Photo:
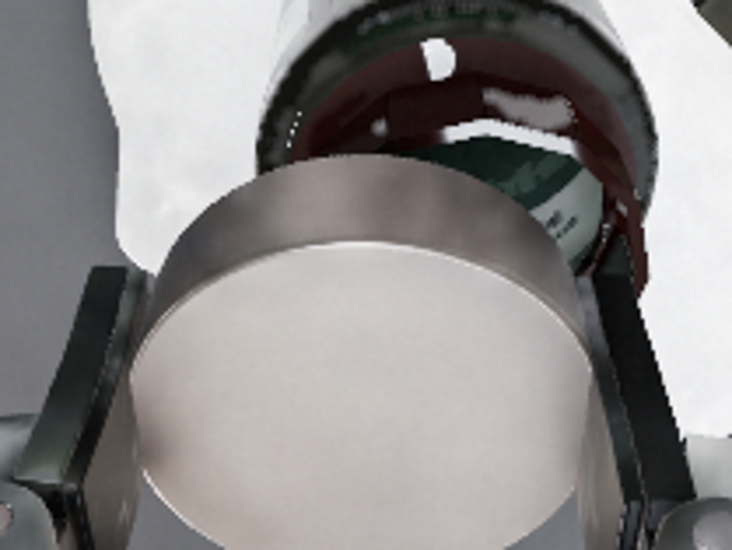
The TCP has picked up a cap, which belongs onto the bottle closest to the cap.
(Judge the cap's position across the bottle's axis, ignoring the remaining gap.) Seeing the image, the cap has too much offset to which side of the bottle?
The left
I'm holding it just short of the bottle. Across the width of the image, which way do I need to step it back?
To the right.
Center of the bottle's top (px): (473, 279)
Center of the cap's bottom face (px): (365, 339)
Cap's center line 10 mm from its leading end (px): (364, 391)
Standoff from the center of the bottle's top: 10.5 mm
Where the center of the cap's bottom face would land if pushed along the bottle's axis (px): (365, 291)
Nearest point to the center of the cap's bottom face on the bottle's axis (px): (480, 327)
